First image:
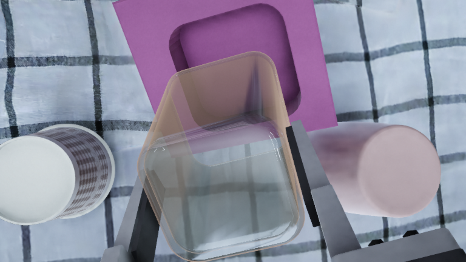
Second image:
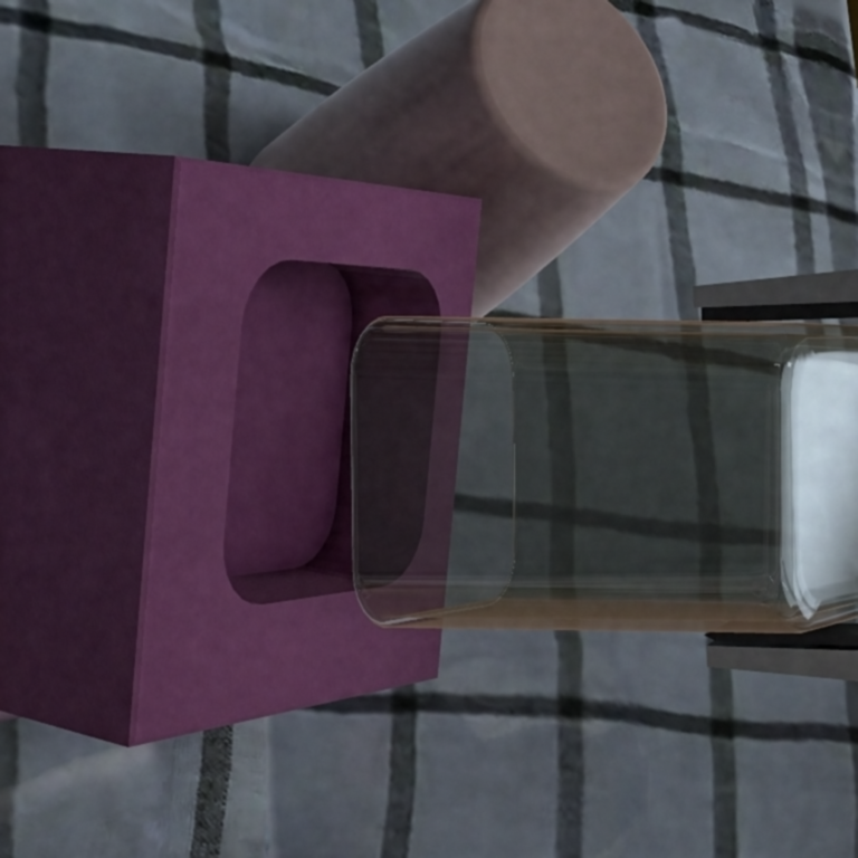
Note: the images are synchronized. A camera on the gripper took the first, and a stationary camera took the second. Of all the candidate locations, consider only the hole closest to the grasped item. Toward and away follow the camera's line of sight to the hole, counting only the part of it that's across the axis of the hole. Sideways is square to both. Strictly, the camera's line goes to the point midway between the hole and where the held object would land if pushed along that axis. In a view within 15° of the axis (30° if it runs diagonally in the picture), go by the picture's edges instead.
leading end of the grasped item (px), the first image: (230, 112)
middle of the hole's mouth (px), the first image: (235, 72)
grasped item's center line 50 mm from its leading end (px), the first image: (227, 150)
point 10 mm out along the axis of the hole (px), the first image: (232, 77)
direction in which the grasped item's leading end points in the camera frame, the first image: [0.02, -0.39, 0.92]
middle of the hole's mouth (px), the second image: (339, 431)
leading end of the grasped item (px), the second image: (437, 468)
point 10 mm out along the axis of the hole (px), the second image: (378, 437)
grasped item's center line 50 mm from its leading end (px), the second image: (647, 471)
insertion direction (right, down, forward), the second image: [-0.82, -0.12, 0.55]
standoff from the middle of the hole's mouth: 12 mm
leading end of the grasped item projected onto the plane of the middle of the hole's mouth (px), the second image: (391, 460)
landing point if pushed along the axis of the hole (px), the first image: (233, 105)

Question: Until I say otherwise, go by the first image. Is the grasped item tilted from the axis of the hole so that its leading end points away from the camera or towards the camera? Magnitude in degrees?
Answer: away, 4.2 deg

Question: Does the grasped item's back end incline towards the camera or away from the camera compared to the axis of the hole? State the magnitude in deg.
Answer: towards, 4.2 deg

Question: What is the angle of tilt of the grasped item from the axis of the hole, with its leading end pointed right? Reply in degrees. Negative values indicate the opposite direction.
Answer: -5.7

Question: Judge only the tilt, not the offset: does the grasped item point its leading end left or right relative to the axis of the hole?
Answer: left

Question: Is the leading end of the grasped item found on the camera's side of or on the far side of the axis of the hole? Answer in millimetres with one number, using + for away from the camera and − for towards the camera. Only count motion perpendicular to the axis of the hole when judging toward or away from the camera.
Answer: 20

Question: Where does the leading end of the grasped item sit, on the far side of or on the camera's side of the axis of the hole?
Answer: far side
